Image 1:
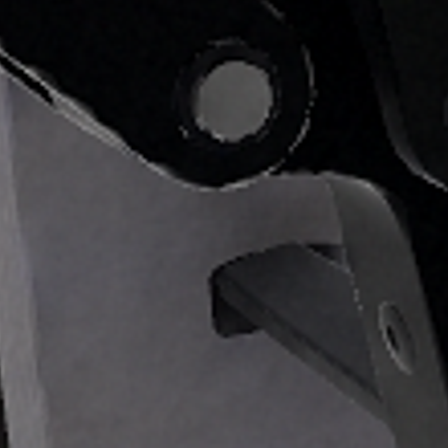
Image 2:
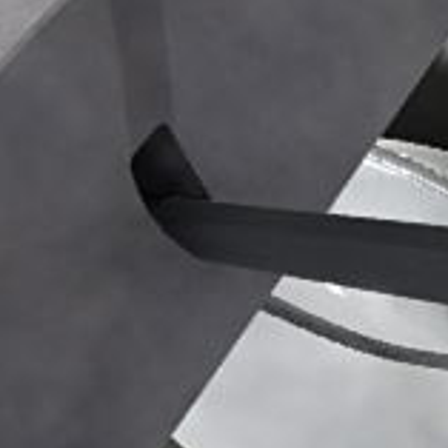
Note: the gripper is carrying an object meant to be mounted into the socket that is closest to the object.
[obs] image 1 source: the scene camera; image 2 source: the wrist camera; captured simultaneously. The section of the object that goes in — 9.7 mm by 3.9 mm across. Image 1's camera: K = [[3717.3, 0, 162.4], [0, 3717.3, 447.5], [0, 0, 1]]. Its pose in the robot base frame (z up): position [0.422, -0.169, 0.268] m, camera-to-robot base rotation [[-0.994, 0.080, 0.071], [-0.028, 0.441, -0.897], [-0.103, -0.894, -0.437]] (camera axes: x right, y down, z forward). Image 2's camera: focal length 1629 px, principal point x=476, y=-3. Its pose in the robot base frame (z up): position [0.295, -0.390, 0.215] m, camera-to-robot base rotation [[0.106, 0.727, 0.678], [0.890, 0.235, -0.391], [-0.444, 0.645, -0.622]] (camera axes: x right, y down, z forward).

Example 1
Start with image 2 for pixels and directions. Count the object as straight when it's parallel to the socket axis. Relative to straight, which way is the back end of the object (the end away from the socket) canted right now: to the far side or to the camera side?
Camera side
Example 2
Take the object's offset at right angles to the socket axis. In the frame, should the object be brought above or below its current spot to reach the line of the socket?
Above
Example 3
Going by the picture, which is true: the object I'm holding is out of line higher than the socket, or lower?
lower
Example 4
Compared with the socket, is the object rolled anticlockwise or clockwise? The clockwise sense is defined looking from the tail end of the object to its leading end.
Anticlockwise
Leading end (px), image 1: x=256, y=266
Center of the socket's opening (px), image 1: x=283, y=286
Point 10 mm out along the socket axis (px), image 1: x=310, y=326
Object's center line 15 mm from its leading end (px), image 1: x=318, y=308
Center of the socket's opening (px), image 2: x=169, y=187
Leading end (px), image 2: x=177, y=228
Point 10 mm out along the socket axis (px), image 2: x=234, y=196
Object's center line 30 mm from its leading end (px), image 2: x=357, y=256
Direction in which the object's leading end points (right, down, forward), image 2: [-0.74, 0.00, 0.68]
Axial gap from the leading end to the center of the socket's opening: 2.3 mm
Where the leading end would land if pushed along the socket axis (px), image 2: x=162, y=226
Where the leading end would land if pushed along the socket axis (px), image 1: x=250, y=257
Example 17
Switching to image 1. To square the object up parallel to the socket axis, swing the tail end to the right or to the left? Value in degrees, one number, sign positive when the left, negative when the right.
+7
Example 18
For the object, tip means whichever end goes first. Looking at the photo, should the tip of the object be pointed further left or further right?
It should be pointed further right.
